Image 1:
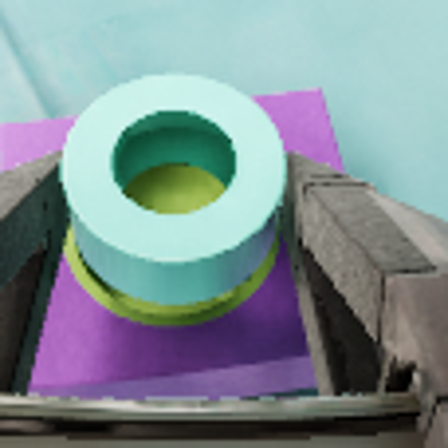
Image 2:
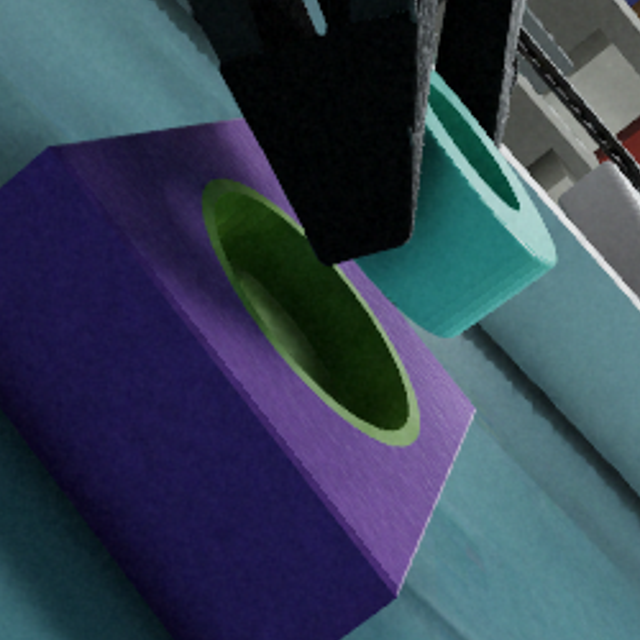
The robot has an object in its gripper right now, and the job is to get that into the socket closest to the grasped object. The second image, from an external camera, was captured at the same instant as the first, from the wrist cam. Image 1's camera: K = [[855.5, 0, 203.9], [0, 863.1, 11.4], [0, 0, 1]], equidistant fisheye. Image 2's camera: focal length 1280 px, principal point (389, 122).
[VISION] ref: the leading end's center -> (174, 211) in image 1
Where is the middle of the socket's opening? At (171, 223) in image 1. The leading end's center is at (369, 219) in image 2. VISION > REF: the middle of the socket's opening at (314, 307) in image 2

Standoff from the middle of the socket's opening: 15.3 mm
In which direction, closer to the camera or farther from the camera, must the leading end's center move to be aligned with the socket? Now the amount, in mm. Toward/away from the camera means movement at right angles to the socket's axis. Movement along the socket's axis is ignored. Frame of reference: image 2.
0.4 mm farther
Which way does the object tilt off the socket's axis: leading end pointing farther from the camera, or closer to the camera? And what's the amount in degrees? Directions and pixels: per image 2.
1.0° farther
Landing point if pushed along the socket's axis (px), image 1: (176, 243)
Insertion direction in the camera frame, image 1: [-0.01, 0.66, 0.75]
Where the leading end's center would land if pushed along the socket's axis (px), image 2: (293, 281)
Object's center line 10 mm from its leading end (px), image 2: (422, 180)
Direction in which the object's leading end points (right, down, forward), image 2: [-0.78, 0.59, 0.19]
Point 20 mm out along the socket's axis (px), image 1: (168, 178)
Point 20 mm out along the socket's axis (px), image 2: (415, 226)
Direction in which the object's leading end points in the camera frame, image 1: [-0.02, 0.69, 0.72]
